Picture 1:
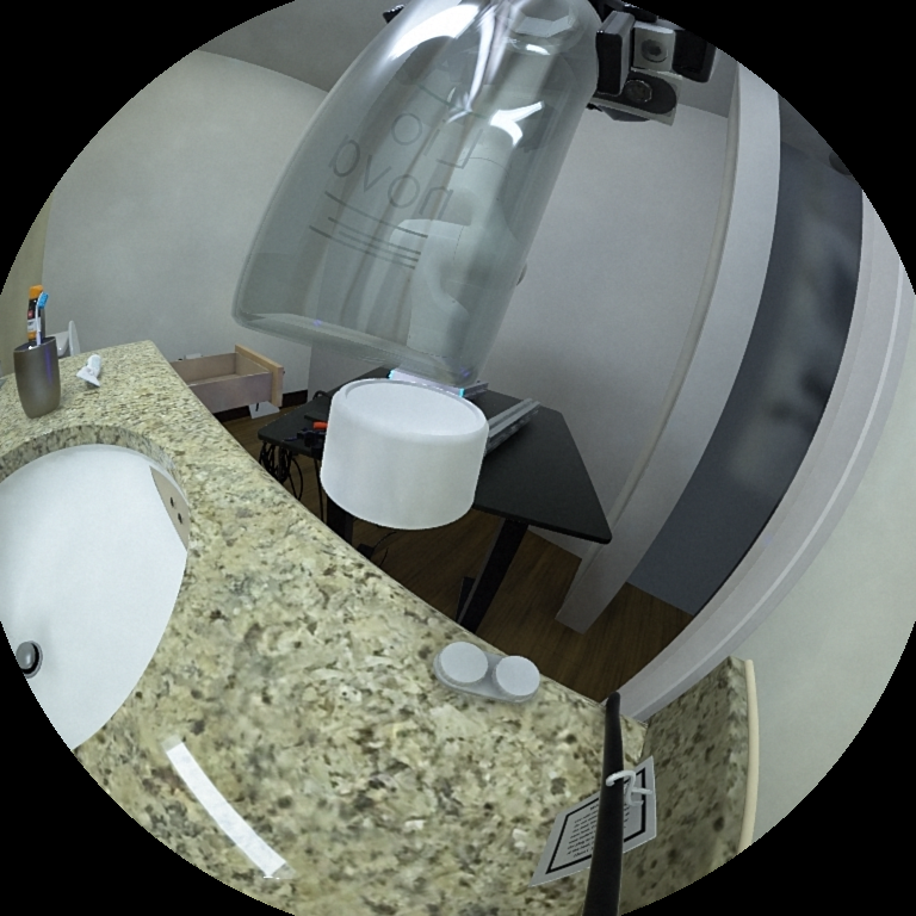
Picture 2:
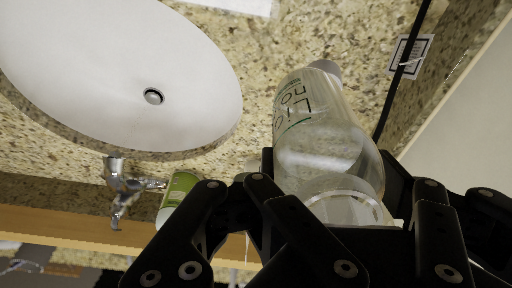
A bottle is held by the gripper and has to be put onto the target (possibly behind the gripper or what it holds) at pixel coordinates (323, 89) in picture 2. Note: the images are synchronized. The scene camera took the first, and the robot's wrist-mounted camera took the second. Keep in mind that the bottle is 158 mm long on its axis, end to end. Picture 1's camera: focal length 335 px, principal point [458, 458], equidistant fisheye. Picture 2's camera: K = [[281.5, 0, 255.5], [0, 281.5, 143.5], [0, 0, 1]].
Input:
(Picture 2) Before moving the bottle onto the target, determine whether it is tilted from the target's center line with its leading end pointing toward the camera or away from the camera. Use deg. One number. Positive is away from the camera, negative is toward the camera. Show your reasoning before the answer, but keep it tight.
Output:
If it were straight, the bottle would be seen about 36° from end-on
It's seen about 24° from end-on
Its rear end leans 36 - 24 = 12° toward the camera, so its leading end points away from the camera
Answer: 12

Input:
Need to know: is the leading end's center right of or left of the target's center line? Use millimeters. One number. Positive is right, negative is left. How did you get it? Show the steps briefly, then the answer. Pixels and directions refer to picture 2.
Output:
Leading end at [305, 97], target at [323, 89]
Gap along the axis ≈ 7.4 mm
Pushed straight on, it lands at [305, 92]
Its miss has a component of 18.1 px left
Scale that way ≈ 1.16 px/mm
Offset = 18.1 / 1.16 = 15.6 mm
Answer: -15.6

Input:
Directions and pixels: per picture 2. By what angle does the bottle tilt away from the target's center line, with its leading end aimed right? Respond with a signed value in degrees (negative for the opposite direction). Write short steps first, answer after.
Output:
Leading end at [305, 97]
50 mm back along its center line: [312, 124]
If it were straight, that would be at [309, 137]
The difference has a component of 4.8 px right
At about 1.38 px/mm, that's 4.8 / 1.38 = 3.5 mm
Its rear end leans asin(3.5 / 50) = 4° that way, so its leading end points left
Answer: -4
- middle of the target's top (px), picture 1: [413, 401]
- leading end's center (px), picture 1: [351, 351]
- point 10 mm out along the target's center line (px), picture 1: [423, 355]
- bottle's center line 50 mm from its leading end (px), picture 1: [431, 158]
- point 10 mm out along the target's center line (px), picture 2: [324, 95]
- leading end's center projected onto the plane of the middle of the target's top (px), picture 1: [347, 384]

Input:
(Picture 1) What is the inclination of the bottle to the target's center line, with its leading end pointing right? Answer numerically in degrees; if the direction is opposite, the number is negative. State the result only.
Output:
-8

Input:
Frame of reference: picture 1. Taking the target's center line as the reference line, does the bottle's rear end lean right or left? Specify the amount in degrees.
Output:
right, 8°

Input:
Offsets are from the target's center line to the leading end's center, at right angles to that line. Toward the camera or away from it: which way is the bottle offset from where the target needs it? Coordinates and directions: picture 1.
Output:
Away

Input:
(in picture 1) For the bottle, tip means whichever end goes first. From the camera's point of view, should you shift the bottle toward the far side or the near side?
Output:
The near side
